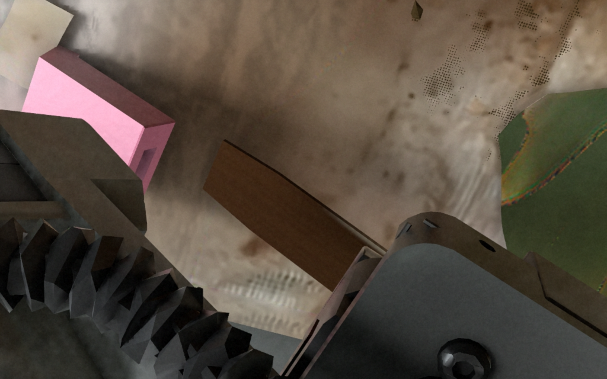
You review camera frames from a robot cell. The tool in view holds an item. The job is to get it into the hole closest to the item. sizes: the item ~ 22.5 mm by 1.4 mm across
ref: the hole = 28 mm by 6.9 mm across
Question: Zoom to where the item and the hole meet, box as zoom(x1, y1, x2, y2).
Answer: zoom(60, 10, 380, 330)
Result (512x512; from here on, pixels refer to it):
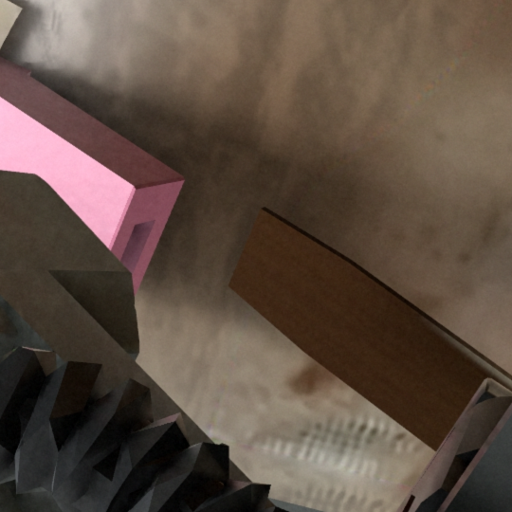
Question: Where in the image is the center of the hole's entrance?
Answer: [120, 281]
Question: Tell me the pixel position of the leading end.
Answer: [245, 247]
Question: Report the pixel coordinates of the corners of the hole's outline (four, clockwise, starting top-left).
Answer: [135, 224], [155, 219], [107, 333], [86, 341]
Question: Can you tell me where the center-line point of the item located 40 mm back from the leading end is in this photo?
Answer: [411, 369]
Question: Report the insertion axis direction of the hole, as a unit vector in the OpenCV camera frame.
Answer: [-0.82, -0.53, 0.21]
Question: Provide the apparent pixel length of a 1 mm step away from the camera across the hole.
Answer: 2.2
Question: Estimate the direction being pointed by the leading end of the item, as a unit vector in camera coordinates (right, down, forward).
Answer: [-0.79, -0.57, 0.22]
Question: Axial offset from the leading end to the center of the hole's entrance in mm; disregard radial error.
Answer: 20 mm
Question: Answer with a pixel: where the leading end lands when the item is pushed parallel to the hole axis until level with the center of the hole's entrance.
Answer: [166, 194]
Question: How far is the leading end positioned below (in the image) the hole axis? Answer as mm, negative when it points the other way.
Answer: -19
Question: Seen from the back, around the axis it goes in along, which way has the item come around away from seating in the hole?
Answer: Counterclockwise
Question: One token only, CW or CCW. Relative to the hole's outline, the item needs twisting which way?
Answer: CW
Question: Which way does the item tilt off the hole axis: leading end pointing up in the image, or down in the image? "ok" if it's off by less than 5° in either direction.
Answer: ok
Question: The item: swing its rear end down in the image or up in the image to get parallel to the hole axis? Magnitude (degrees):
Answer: up, 3°
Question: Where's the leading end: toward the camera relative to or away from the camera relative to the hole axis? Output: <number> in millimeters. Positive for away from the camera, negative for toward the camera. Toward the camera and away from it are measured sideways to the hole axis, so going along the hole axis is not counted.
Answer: -6
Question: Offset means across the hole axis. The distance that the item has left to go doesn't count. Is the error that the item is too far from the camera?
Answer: No
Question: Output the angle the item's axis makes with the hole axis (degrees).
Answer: 3°
